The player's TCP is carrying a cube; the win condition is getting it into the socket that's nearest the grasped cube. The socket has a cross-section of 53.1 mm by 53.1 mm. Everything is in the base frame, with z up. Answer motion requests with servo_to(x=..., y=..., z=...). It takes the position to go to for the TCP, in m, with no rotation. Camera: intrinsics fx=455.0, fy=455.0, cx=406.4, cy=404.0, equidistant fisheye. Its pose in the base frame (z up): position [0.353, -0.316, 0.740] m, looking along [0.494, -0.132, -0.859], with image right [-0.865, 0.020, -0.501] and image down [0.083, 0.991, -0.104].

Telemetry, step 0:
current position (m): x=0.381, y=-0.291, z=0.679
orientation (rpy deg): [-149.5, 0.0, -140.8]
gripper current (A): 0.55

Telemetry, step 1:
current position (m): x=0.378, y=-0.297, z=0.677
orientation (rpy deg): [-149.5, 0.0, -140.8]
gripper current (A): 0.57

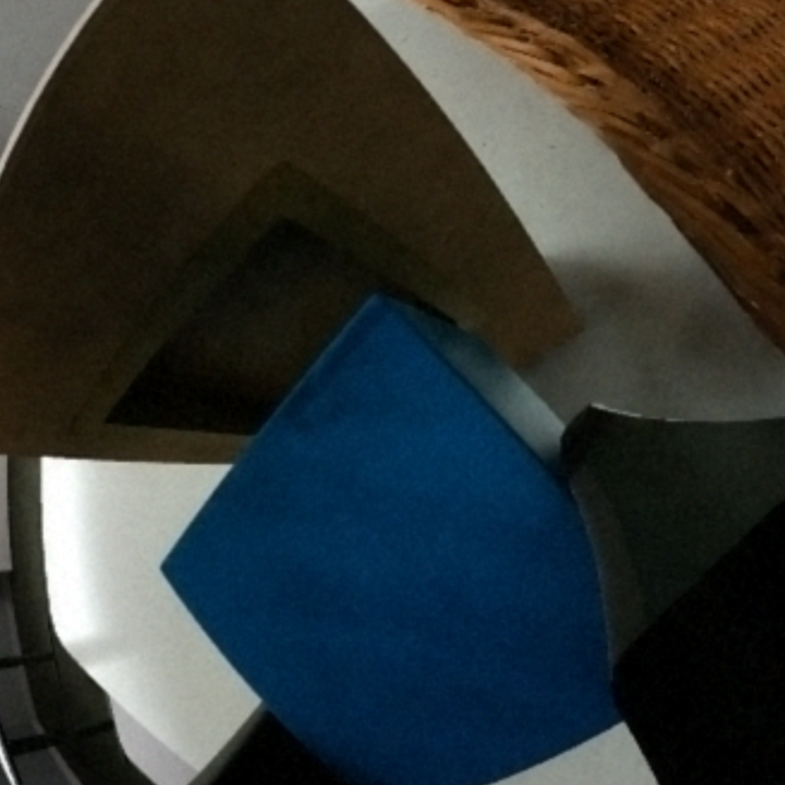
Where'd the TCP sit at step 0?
x=0.381, y=-0.291, z=0.679
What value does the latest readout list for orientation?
[-149.5, 0.0, -140.8]
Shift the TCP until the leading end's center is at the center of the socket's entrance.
servo_to(x=0.393, y=-0.310, z=0.673)
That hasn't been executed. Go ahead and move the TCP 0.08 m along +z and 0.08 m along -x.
servo_to(x=0.298, y=-0.297, z=0.757)
